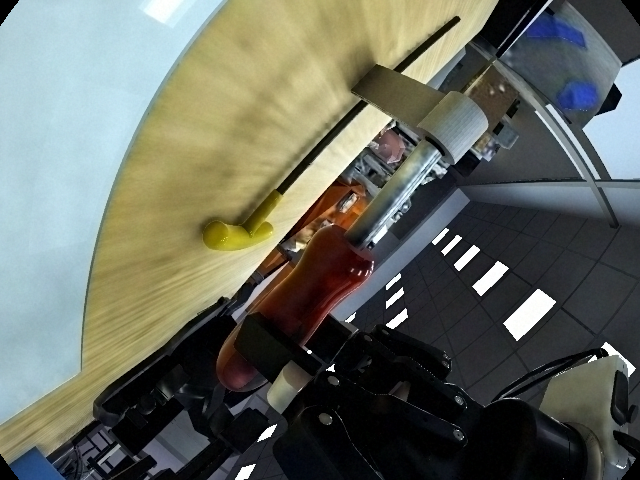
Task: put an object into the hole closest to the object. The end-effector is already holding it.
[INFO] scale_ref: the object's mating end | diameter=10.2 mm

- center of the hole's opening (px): (435, 146)
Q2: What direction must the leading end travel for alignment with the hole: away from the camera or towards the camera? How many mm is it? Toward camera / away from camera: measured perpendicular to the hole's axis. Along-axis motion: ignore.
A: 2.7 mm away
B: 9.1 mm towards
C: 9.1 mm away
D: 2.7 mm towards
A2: A
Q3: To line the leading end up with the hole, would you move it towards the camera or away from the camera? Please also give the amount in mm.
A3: away, 2.7 mm
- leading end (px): (432, 147)
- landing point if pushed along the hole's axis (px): (435, 144)
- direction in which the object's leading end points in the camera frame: [0.61, -0.74, -0.30]
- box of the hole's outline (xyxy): [424, 136, 445, 156]
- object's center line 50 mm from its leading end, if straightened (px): (346, 236)
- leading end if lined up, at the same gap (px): (431, 149)
